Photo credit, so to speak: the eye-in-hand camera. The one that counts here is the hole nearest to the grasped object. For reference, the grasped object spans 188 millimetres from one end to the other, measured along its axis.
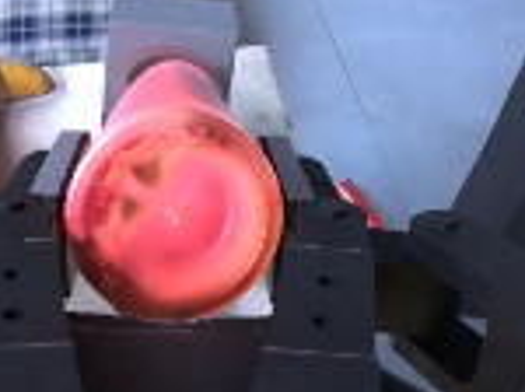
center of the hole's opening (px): (166, 93)
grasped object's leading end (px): (174, 102)
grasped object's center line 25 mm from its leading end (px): (175, 108)
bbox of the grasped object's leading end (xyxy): [132, 60, 217, 143]
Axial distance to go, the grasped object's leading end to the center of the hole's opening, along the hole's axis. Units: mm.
Unclear at this size: roughly 3 to 36 mm. A closer look would settle it.
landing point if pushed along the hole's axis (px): (175, 92)
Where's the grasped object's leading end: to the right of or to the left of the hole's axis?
right
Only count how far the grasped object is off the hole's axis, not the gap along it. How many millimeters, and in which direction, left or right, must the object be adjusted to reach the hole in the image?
3.8 mm, left
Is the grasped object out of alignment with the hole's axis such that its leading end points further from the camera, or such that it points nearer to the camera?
further
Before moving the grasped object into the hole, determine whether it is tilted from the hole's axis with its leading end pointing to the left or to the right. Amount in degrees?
0°
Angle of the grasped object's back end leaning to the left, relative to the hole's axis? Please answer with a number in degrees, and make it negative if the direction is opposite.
0
